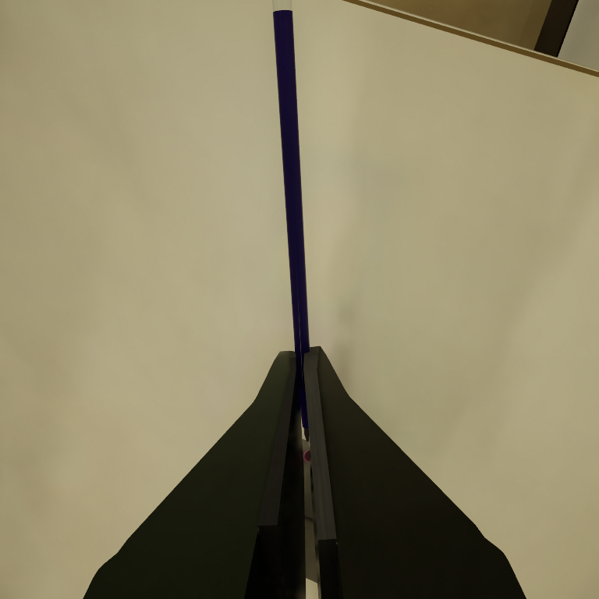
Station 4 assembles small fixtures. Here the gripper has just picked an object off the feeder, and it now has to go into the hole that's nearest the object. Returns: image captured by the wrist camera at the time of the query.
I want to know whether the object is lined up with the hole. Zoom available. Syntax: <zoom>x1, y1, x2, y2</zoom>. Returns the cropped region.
<zoom>200, 370, 350, 520</zoom>
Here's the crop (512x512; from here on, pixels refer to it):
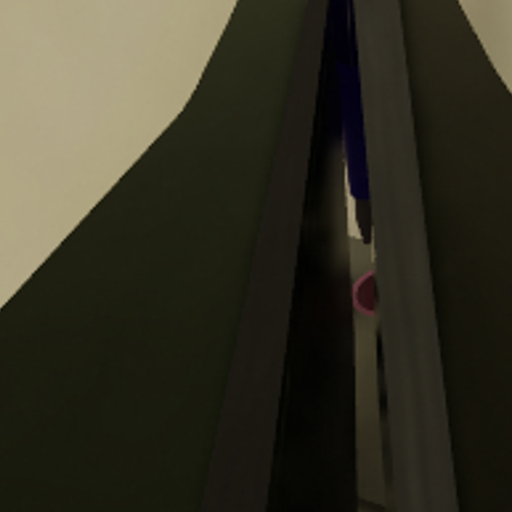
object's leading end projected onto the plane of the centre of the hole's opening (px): (384, 314)
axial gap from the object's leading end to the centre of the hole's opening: 8 mm
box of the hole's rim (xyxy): [356, 271, 410, 312]
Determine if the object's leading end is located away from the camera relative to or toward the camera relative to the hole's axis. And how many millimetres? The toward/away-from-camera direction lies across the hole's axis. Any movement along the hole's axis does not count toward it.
toward, 3 mm
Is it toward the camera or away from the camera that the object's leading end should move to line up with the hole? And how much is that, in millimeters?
away, 3 mm
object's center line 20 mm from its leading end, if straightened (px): (321, 55)
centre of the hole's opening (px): (383, 291)
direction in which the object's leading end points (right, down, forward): [0.05, 0.92, 0.38]
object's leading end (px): (367, 242)
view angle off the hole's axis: 47 deg
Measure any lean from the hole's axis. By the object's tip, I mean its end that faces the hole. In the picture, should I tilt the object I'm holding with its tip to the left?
No
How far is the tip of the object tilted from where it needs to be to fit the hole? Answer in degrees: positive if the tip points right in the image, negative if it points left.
-8°
